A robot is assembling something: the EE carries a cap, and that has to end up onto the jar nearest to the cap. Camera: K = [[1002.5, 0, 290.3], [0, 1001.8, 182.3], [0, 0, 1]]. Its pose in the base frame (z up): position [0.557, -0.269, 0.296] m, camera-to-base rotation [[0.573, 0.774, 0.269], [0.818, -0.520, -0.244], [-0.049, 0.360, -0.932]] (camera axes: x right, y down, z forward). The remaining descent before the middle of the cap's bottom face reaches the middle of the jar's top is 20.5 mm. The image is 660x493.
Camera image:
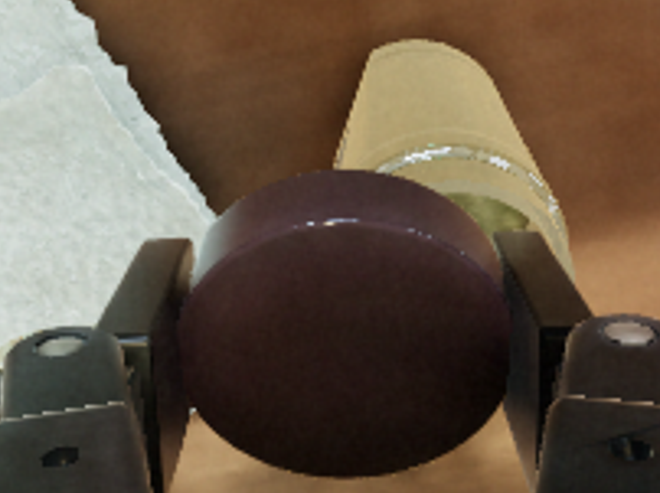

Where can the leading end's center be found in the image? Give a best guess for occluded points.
(343, 304)
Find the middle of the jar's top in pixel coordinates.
(452, 293)
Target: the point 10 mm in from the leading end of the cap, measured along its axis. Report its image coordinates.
(344, 352)
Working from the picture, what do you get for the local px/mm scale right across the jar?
6.3
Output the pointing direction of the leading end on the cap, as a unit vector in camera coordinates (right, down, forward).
[0.03, -0.53, 0.85]
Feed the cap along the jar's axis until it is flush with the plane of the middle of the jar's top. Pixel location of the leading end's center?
(343, 242)
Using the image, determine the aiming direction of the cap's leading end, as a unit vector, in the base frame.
[-0.17, 0.09, -0.98]
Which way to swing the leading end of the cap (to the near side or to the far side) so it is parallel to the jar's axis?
far side
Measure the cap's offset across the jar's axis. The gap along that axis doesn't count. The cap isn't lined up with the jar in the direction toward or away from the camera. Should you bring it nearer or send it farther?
Farther
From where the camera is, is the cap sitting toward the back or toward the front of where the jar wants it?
front
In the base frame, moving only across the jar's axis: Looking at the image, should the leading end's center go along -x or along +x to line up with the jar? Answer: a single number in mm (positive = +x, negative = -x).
17
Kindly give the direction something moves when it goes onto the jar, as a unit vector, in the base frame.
[0.00, 0.00, -1.00]
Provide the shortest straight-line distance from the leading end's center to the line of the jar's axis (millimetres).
19
